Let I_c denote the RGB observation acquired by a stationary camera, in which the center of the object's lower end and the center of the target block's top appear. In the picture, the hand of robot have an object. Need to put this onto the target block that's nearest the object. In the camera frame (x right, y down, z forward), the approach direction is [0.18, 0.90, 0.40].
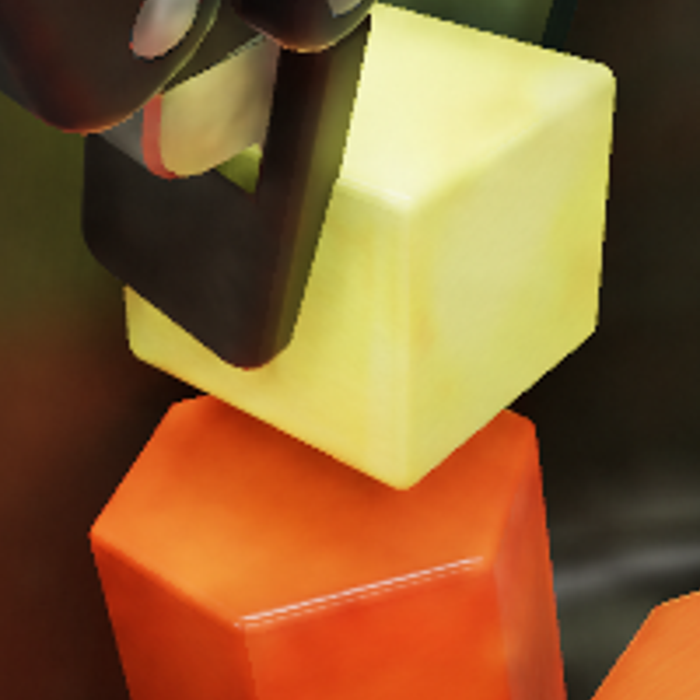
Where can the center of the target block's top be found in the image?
(313, 472)
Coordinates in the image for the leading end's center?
(361, 346)
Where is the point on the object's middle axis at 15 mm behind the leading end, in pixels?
(361, 208)
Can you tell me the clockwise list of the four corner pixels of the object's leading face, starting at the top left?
(125, 356), (326, 228), (599, 336), (406, 500)
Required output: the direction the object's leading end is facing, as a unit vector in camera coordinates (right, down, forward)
[0.05, 0.87, 0.48]
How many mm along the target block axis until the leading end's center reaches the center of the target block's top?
6.8 mm
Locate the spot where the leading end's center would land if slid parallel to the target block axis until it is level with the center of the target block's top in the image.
(371, 407)
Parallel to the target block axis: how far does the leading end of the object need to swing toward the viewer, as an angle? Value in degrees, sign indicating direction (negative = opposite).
5
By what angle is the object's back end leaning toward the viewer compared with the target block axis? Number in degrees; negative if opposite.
5
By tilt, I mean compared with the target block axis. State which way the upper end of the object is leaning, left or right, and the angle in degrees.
Right, 7 degrees
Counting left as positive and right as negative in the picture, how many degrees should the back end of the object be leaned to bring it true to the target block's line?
7°
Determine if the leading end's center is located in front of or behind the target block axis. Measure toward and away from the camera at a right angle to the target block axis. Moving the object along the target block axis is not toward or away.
Behind
